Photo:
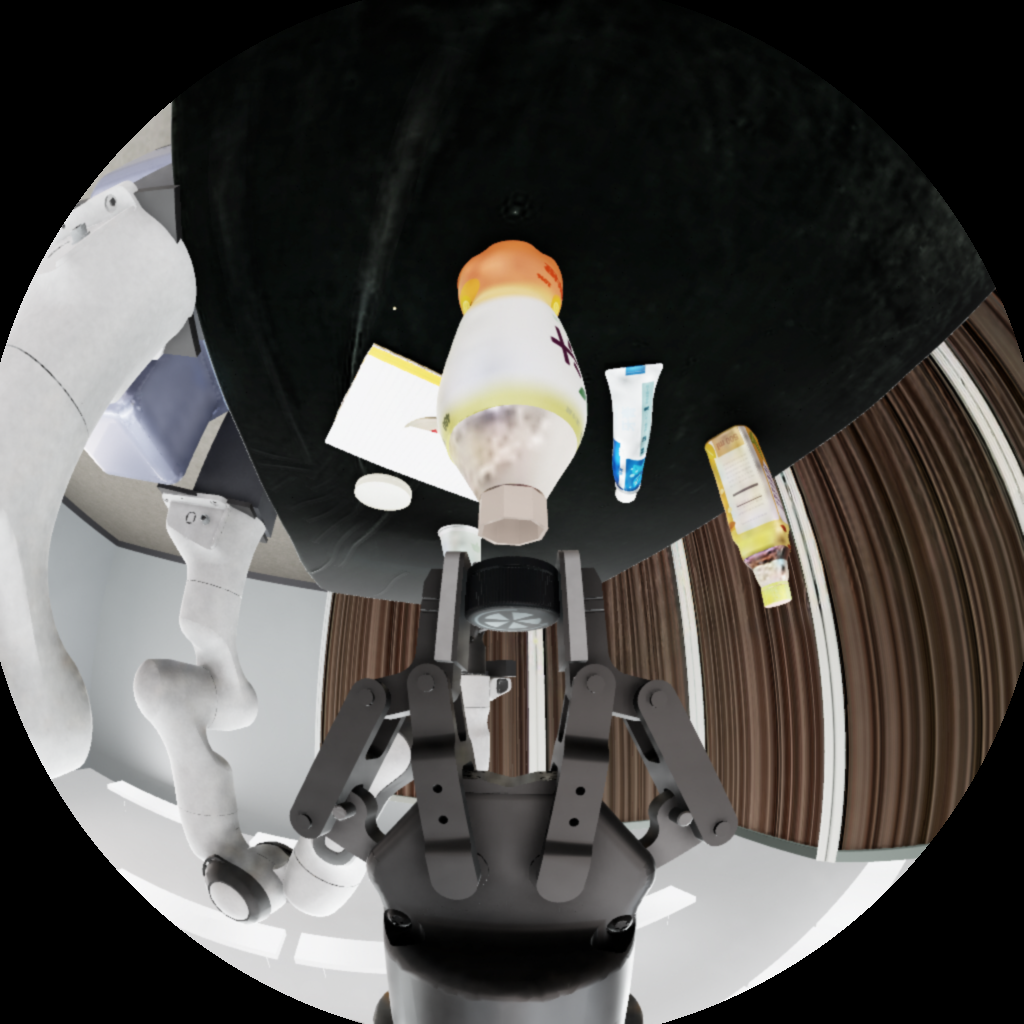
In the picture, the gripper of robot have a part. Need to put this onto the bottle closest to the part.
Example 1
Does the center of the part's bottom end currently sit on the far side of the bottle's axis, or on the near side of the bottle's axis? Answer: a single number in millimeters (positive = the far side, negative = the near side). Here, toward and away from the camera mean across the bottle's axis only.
0
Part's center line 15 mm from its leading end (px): [512, 617]
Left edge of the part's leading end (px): [466, 575]
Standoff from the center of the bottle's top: 16 mm
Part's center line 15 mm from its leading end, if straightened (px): [513, 618]
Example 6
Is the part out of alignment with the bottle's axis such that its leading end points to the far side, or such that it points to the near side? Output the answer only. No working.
Far side
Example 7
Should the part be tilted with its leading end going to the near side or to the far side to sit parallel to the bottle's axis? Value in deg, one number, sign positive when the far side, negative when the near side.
-6
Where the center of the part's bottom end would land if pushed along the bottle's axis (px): [512, 532]
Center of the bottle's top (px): [512, 532]
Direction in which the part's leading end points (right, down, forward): [0.00, -0.83, 0.55]
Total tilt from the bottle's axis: 6 degrees
